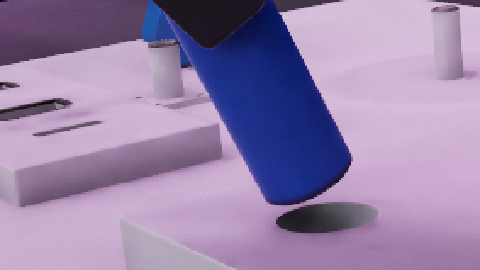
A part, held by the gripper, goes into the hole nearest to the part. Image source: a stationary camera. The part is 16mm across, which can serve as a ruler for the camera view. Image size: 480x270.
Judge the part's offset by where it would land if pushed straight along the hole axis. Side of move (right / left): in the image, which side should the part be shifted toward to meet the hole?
Right
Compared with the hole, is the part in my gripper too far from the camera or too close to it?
It's too close to the camera.
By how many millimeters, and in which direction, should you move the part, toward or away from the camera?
2.9 mm away from the camera
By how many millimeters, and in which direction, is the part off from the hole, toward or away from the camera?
2.9 mm toward the camera
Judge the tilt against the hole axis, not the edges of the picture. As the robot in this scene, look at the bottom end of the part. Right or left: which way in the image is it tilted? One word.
right
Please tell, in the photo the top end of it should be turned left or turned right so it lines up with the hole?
right
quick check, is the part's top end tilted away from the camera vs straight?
no
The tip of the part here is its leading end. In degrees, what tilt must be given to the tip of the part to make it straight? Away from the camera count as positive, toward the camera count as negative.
-10°
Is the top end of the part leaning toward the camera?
Yes
